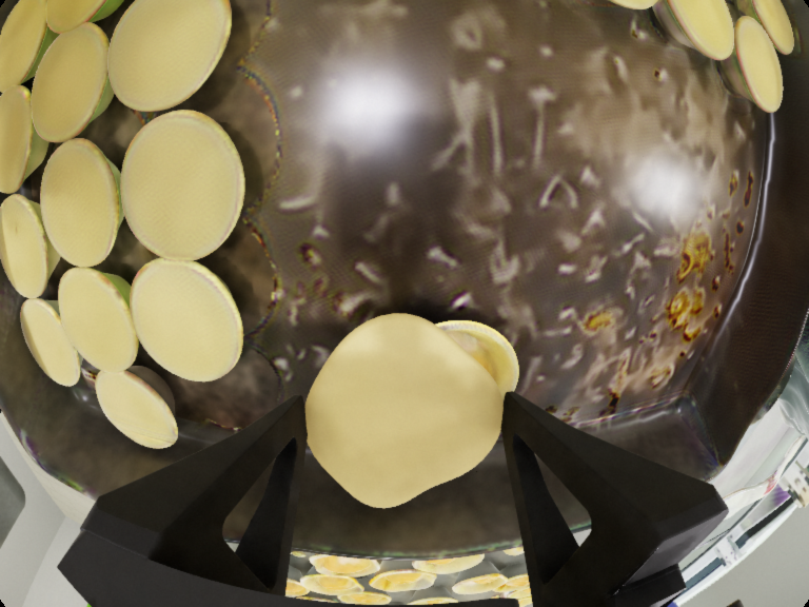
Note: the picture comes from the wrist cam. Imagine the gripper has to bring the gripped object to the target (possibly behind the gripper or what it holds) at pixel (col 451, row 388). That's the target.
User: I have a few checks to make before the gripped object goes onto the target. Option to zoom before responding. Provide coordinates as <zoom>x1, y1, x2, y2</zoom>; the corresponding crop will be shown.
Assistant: <zoom>140, 167, 580, 607</zoom>
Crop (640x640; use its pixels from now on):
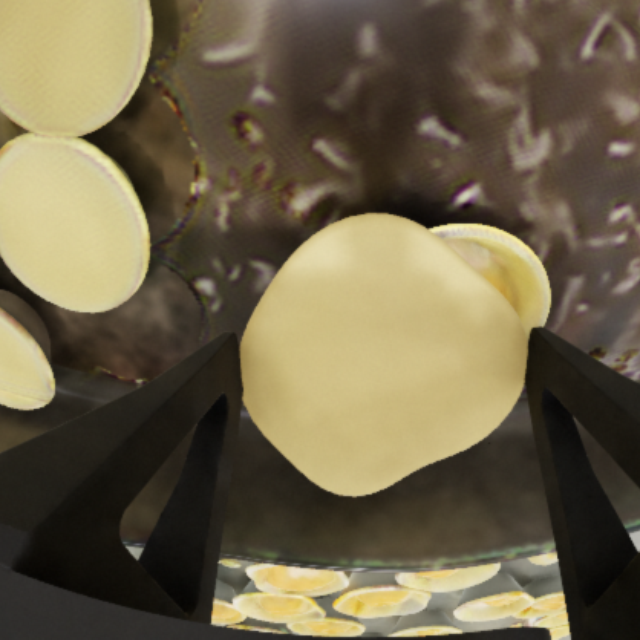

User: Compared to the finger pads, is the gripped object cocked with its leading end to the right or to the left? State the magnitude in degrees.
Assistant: 0°

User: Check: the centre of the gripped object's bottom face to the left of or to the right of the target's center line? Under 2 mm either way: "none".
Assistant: left

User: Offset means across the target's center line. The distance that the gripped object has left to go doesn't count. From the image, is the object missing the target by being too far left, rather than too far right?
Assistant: Yes

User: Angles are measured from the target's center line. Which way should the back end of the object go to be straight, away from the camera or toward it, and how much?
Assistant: Away from the camera, 11 degrees.

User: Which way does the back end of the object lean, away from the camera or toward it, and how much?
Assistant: Toward the camera, 11 degrees.

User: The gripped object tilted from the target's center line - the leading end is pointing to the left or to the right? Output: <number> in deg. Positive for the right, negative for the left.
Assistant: +1

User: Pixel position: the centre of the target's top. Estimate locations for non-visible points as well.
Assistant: (452, 322)

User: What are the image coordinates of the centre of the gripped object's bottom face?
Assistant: (385, 354)

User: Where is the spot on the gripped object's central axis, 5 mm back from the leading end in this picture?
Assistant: (385, 365)

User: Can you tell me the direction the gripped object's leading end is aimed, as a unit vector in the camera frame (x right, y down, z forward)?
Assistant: [-0.01, -0.24, 0.97]

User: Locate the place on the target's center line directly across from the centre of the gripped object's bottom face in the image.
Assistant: (459, 348)

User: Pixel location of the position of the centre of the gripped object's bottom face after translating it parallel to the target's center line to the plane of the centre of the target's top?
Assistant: (382, 327)
